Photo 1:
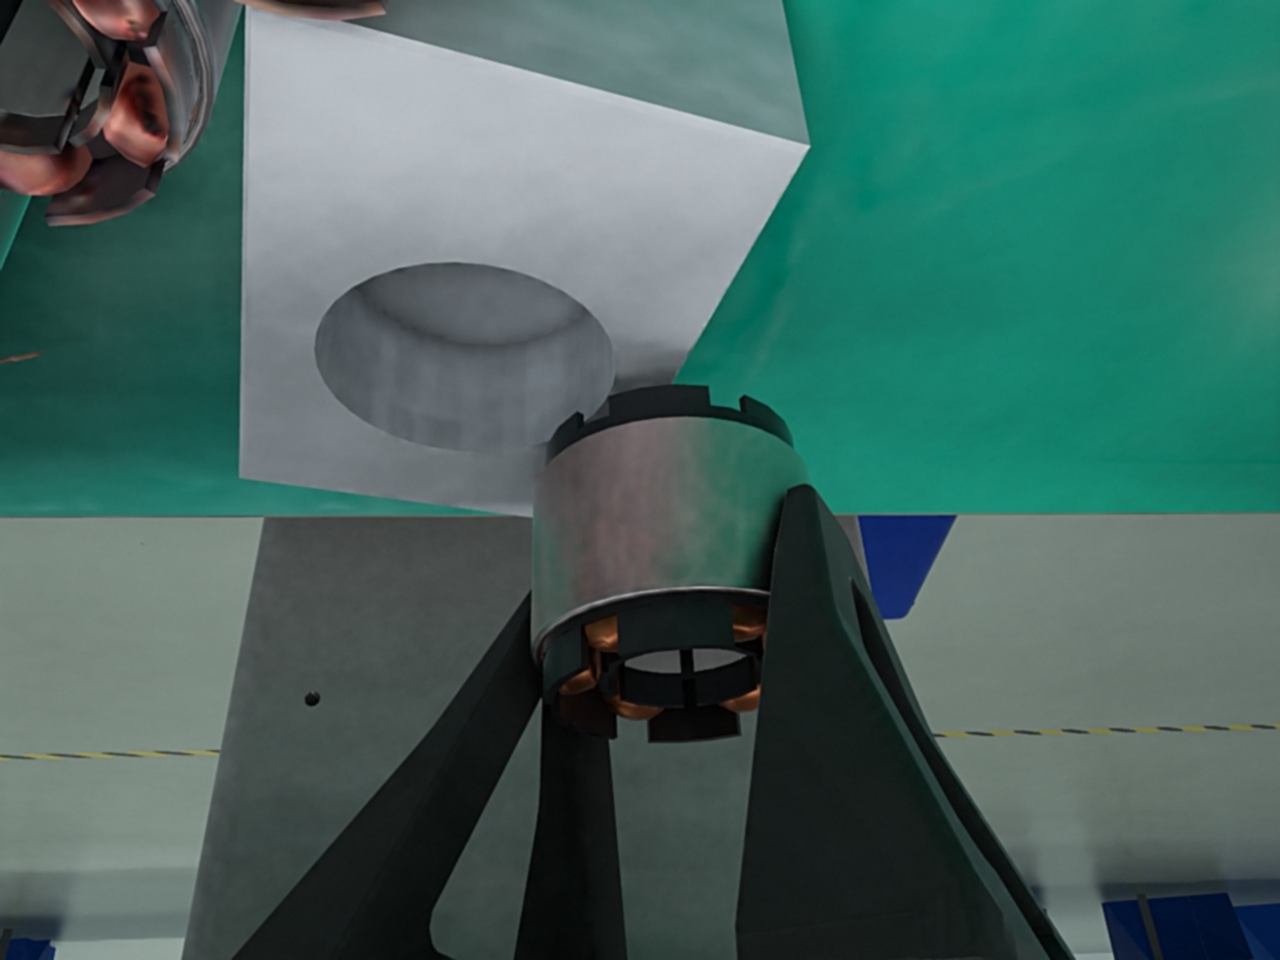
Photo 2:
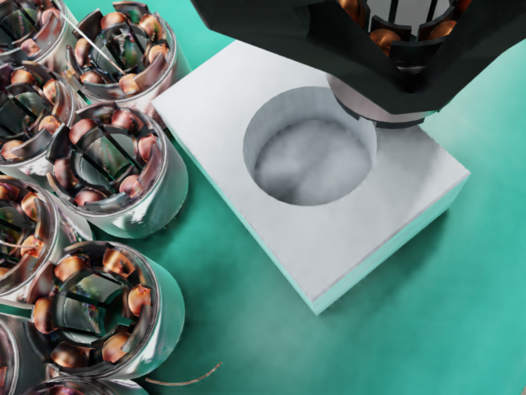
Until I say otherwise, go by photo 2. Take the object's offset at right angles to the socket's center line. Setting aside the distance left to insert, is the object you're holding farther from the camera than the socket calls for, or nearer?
Farther
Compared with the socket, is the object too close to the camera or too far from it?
Too far
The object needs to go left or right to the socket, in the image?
Left
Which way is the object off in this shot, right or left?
It's off to the right.
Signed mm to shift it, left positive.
26.9 mm
